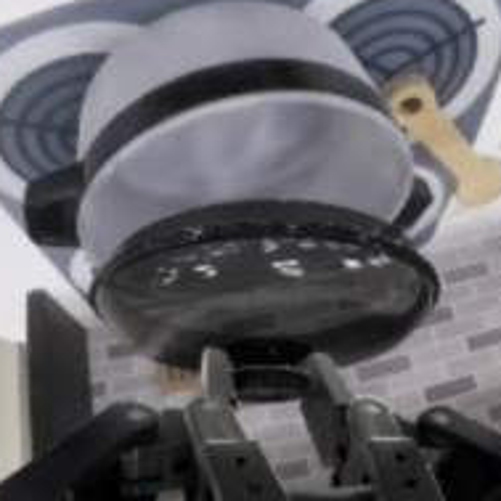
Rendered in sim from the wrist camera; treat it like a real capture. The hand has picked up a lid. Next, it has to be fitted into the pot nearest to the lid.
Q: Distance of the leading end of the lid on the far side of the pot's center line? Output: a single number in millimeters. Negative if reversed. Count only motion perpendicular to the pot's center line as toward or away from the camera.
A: +6.6
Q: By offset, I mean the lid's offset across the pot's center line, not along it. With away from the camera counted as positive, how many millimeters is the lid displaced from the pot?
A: 6.6 mm
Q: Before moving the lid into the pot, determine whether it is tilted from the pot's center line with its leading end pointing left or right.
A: Right
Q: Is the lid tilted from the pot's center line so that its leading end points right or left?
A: Right
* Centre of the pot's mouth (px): [252, 224]
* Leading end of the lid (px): [264, 286]
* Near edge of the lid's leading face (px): [242, 199]
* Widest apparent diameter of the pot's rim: 327 px
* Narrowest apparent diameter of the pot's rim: 181 px
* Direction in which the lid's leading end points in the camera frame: [0.05, -0.90, 0.44]
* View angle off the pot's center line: 59°
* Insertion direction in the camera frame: [-0.14, -0.87, 0.47]
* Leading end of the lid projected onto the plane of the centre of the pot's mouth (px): [251, 233]
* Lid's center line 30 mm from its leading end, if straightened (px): [283, 366]
